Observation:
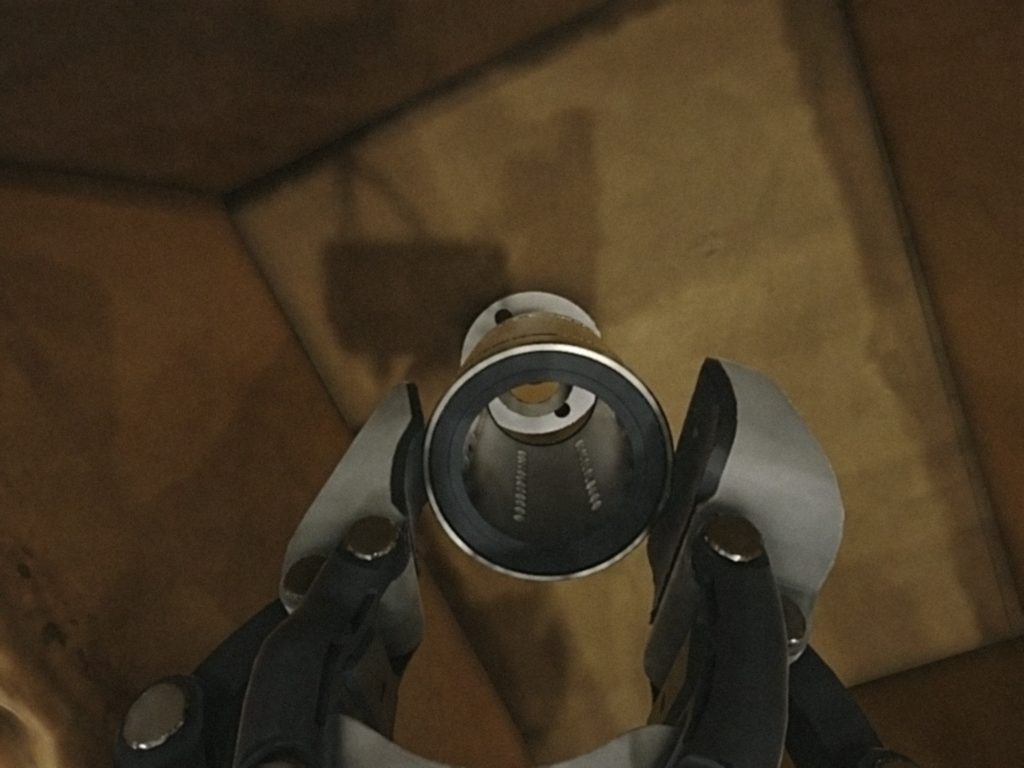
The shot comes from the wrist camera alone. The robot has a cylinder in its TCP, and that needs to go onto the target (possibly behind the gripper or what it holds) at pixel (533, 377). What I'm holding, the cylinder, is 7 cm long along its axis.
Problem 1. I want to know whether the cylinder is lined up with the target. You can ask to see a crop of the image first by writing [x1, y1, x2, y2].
[450, 250, 700, 500]
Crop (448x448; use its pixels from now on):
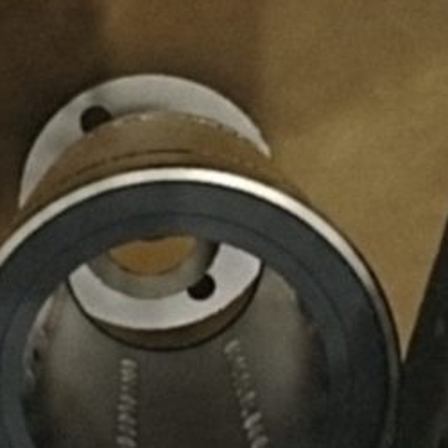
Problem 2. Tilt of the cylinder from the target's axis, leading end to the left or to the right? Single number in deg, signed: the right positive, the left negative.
-0.6
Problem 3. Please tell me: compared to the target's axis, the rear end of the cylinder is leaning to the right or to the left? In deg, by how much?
0.6 deg right
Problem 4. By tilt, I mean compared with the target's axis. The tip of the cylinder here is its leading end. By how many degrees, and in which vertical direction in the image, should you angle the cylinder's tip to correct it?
2.8° up
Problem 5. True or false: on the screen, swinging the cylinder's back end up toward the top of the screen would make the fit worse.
True
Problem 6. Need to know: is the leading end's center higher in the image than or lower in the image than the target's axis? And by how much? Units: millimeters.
2 mm lower
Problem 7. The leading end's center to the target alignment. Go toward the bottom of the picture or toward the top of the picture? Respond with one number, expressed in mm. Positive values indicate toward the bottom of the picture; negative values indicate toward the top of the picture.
-2
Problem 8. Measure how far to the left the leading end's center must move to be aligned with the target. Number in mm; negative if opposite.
3
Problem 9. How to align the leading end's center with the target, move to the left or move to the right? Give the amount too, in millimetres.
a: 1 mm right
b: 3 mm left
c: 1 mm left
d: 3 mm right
b
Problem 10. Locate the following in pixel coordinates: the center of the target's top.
(148, 228)
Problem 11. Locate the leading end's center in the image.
(162, 253)
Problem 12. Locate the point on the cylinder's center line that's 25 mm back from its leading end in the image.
(165, 288)
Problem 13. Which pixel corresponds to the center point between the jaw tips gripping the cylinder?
(181, 268)
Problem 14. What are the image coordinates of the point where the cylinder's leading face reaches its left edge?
(21, 251)
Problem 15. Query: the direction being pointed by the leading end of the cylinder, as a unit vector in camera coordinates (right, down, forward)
[0.03, -0.21, 0.98]
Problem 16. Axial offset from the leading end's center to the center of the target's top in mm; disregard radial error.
Can't tell exactly from nearly end-on: probably 0 to 16 mm. A look from the side would settle it.
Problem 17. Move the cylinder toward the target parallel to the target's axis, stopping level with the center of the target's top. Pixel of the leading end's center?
(162, 237)
